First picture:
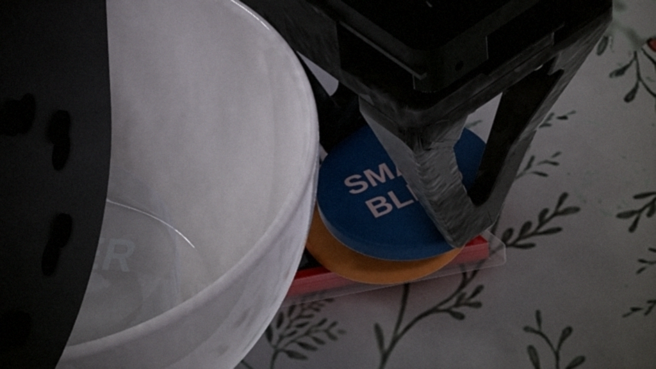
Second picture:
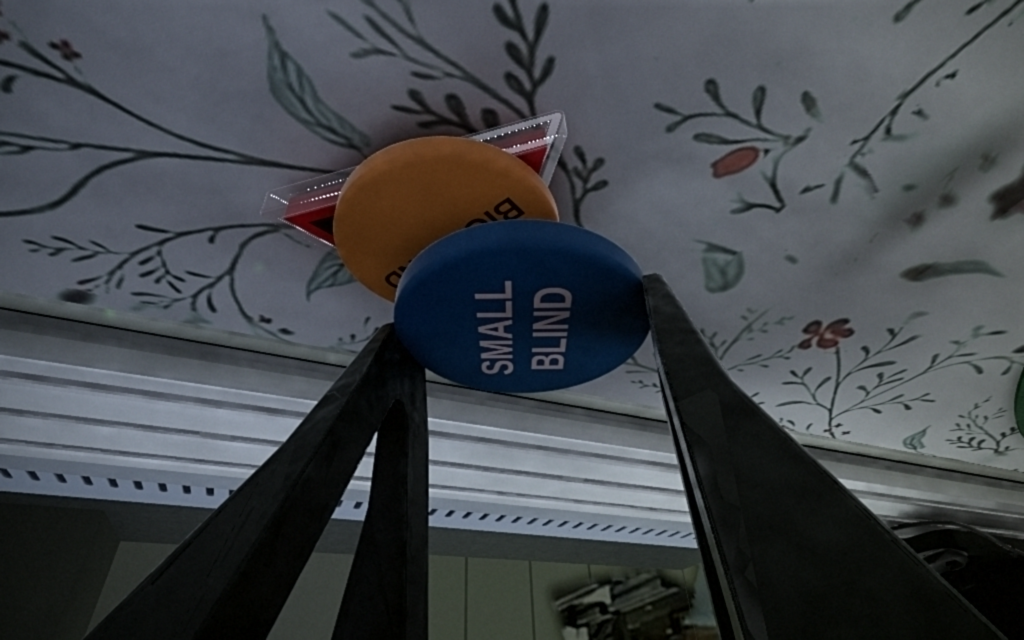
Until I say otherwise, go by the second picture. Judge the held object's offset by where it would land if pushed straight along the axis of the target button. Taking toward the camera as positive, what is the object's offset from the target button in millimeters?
1.5 mm

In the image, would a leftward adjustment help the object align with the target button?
Yes

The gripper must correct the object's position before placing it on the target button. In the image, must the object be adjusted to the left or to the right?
To the left

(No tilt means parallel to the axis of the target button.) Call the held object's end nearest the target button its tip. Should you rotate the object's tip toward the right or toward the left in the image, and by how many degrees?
Toward the left, 2.0°

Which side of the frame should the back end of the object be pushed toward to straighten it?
Right
